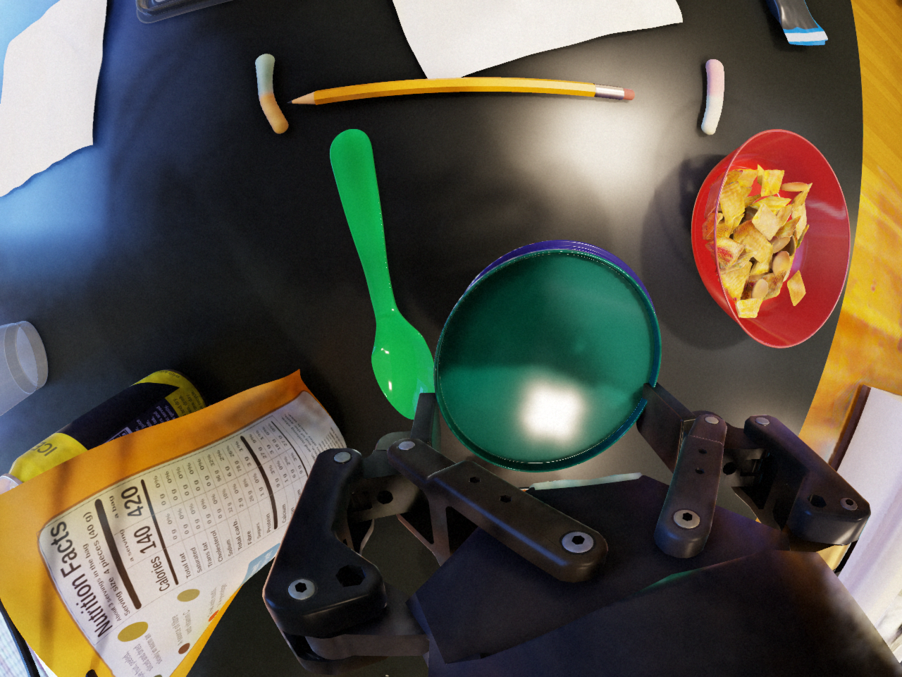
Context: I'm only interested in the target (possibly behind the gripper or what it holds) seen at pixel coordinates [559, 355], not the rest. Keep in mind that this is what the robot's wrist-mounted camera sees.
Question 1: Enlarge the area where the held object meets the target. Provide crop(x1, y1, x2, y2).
crop(270, 80, 740, 550)
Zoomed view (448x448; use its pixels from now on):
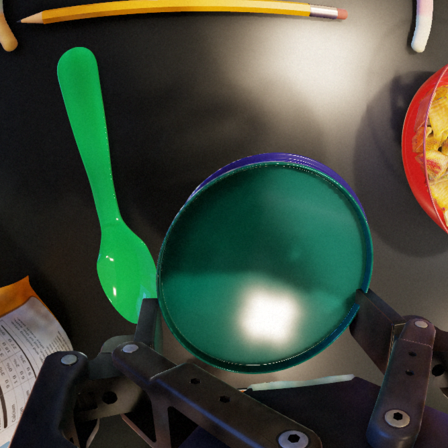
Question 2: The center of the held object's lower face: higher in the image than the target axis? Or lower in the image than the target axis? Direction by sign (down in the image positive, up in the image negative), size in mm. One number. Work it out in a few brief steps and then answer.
Leading end at [268, 272], target at [275, 262]
Gap along the axis ≈ 3.8 mm
Pushed straight on, it lands at [265, 269]
Its miss has a component of 6.5 px down in the image
Scale that way ≈ 2.32 px/mm
Offset = 6.5 / 2.32 = 2.8 mm
=> 2.8
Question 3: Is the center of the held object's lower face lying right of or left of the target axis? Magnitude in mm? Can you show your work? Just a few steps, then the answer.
Leading end at [268, 272], target at [275, 262]
Gap along the axis ≈ 3.8 mm
Pushed straight on, it lands at [265, 269]
Its miss has a component of 9.3 px left
Scale that way ≈ 2.33 px/mm
Offset = 9.3 / 2.33 = 4.0 mm
=> Left, 4.0 mm
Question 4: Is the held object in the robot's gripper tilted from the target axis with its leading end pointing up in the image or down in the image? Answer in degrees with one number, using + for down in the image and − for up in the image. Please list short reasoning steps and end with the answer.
Leading end at [268, 272]
10 mm back along its center line: [273, 281]
If it were straight, that would be at [274, 280]
The difference has a component of 0.4 px down in the image
At about 2.49 px/mm, that's 0.4 / 2.49 = 0.2 mm
Its rear end leans asin(0.2 / 10) = 1° that way, so its leading end points up in the image
=> -1
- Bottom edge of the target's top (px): [266, 355]
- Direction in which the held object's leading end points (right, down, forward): [0.01, -0.28, 0.96]
